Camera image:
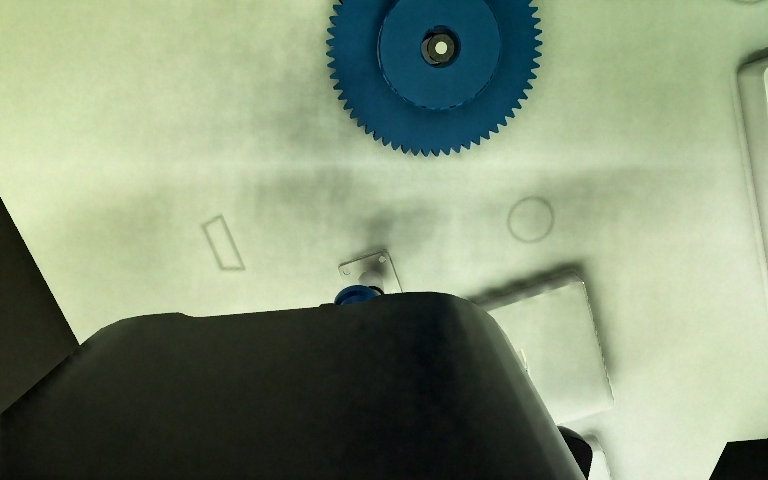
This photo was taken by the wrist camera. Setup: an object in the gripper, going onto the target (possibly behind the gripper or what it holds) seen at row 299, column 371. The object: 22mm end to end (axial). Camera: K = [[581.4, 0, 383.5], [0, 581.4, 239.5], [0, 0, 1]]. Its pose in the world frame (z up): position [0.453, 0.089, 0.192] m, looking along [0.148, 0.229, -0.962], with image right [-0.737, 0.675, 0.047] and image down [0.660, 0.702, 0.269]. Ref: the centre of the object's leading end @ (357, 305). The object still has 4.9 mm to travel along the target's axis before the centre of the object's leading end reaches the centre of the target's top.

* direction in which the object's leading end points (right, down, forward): [-0.03, -0.38, 0.92]
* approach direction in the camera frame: [-0.05, -0.27, 0.96]
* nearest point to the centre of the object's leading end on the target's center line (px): (372, 305)
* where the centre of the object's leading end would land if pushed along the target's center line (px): (357, 299)
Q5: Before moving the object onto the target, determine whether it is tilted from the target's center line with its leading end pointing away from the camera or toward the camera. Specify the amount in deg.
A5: toward, 6.7°
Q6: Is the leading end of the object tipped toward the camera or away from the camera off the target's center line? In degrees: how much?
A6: toward, 6.7°
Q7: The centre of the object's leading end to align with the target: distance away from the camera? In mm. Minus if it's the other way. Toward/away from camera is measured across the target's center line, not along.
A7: 0
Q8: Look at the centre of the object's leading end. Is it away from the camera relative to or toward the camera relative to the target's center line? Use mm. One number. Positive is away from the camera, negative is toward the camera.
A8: 0
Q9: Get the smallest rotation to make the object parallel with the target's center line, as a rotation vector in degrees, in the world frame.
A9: [4, -5, 0]
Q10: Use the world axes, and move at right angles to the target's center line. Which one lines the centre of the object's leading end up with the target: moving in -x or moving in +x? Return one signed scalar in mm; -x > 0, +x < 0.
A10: 3
